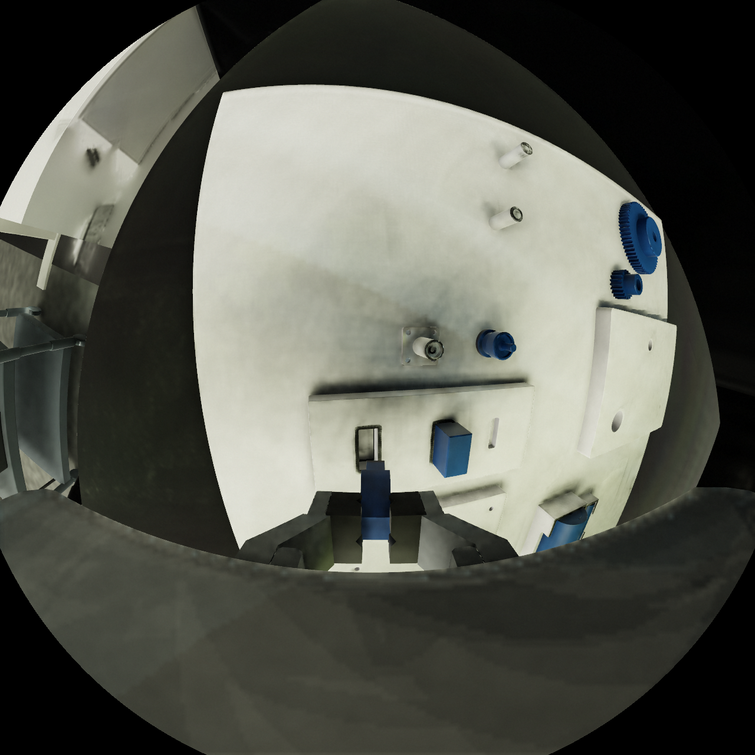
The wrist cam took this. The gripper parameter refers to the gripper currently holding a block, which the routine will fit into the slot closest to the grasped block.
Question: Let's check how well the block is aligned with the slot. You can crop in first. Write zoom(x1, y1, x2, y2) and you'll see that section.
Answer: zoom(300, 380, 470, 550)
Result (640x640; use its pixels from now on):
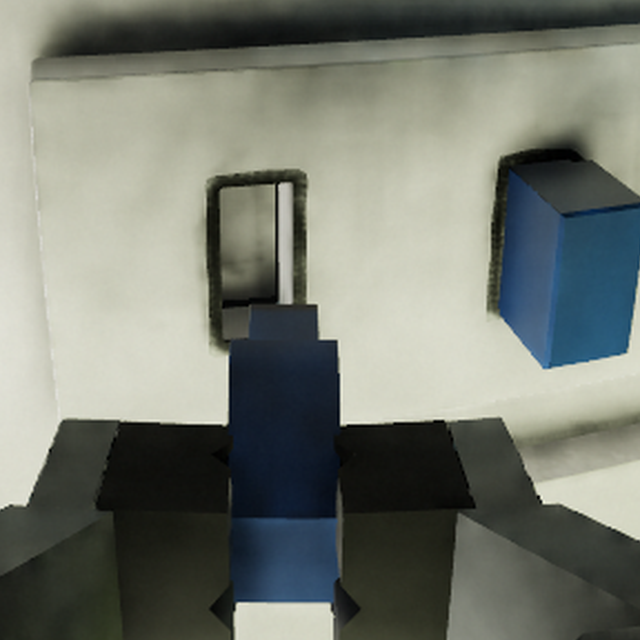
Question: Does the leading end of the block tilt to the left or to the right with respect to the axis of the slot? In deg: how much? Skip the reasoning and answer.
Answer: right, 11 degrees
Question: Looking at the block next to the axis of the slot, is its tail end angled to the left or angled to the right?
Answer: left
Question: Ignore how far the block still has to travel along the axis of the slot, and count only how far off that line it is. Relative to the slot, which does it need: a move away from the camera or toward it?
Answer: toward
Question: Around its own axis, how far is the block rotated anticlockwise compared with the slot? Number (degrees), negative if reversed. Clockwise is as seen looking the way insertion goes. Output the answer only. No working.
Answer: 0
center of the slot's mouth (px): (257, 265)
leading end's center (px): (282, 382)
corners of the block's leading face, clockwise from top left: (249, 303), (317, 304), (313, 453), (250, 453)
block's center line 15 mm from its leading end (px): (283, 475)
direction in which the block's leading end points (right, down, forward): [-0.01, -0.23, 0.97]
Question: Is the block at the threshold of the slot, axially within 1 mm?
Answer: no
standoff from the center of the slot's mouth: 23.0 mm
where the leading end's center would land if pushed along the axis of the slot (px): (243, 279)
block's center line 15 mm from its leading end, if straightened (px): (317, 470)
